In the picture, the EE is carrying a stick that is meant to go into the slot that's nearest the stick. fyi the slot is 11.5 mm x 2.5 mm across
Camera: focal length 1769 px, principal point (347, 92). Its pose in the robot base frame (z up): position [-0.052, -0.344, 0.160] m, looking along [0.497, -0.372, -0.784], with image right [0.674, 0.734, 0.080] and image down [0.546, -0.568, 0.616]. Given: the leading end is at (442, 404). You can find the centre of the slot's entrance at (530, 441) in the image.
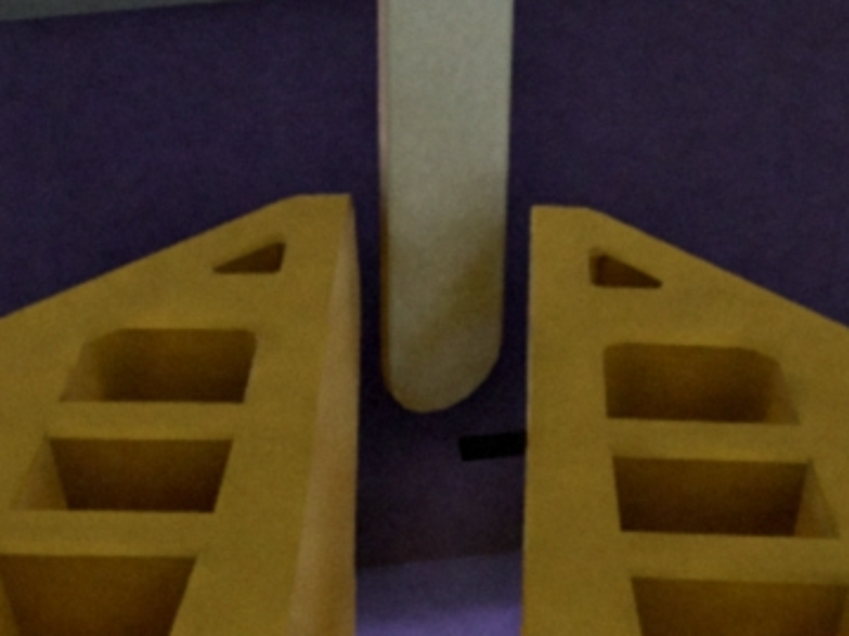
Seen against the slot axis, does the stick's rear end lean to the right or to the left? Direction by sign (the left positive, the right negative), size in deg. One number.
-1
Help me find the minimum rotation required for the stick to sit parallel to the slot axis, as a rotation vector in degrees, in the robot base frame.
[5, 6, 2]
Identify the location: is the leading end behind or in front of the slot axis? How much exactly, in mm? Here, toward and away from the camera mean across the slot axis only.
0.2 mm behind
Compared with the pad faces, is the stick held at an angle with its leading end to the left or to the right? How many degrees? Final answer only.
1° left
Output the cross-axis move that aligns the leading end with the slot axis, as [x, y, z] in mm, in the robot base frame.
[4.5, 5.3, 1.3]
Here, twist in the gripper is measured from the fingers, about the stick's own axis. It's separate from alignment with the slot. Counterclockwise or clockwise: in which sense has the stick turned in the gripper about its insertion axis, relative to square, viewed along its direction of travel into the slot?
Counterclockwise
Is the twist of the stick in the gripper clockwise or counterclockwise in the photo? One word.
counterclockwise
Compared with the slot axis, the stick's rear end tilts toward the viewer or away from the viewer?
away
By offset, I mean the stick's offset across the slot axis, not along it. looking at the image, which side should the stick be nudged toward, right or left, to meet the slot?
right
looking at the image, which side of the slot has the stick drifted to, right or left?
left
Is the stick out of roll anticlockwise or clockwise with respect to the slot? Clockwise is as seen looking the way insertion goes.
anticlockwise
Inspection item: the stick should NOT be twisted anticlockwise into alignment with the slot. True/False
True
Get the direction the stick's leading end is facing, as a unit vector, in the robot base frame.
[0.74, -0.66, 0.13]
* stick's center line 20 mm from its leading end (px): (444, 193)
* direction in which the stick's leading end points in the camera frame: [0.02, 0.86, 0.51]
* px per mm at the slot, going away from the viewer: 9.7
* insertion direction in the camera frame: [0.04, 0.78, 0.62]
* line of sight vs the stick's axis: 49°
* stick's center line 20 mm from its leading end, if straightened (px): (440, 216)
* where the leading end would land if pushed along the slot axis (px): (442, 437)
